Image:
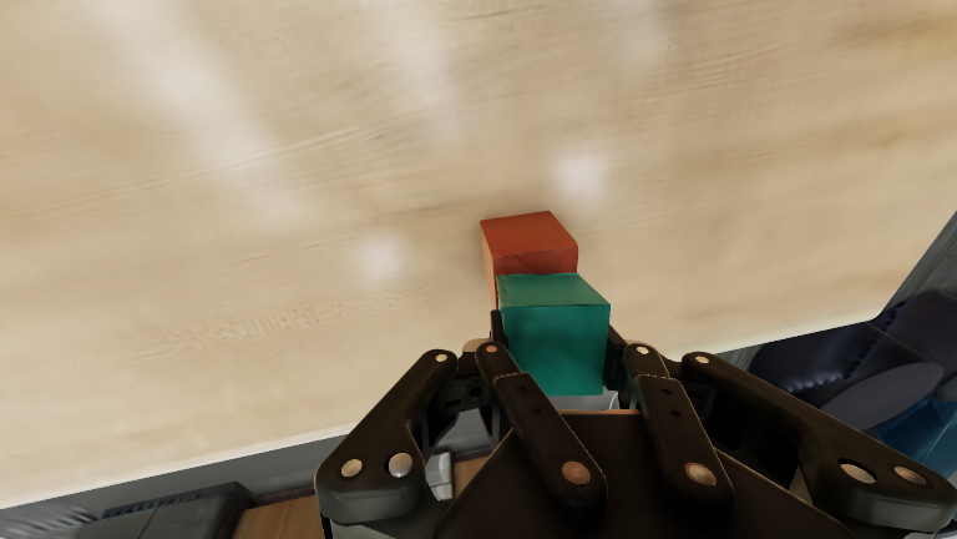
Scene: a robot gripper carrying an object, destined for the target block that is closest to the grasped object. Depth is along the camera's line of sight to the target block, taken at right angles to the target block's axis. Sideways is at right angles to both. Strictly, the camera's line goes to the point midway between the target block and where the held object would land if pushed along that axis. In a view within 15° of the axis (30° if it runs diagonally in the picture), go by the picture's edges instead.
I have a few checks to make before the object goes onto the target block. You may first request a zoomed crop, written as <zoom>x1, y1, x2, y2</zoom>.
<zoom>370, 170, 640, 440</zoom>
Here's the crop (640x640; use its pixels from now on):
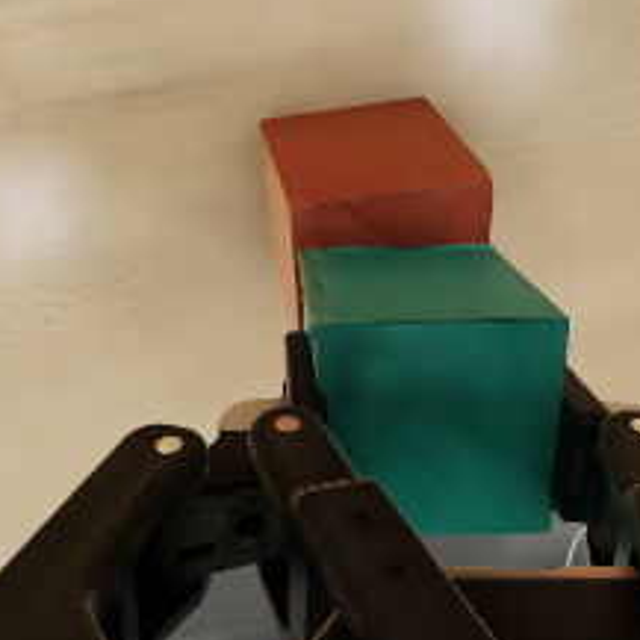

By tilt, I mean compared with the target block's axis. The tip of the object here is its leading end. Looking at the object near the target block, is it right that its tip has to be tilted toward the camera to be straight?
Yes

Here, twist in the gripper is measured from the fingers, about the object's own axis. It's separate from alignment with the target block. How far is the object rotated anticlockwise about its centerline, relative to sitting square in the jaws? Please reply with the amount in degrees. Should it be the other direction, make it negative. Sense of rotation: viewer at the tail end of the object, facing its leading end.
2

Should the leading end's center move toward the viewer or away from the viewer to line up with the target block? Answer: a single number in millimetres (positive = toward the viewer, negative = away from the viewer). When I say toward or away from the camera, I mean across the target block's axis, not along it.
4.6

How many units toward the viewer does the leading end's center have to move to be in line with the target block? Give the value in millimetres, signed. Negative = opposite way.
4.6

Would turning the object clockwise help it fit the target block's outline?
No.

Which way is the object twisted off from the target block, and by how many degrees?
Clockwise, 5°

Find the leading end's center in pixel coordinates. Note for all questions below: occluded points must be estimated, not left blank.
(394, 334)

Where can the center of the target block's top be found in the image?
(393, 277)

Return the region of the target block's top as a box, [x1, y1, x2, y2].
[288, 176, 497, 366]

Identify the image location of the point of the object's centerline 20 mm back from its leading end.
(410, 371)

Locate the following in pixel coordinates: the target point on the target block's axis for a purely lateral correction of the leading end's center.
(410, 312)

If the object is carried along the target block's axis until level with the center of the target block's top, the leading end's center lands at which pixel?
(378, 299)
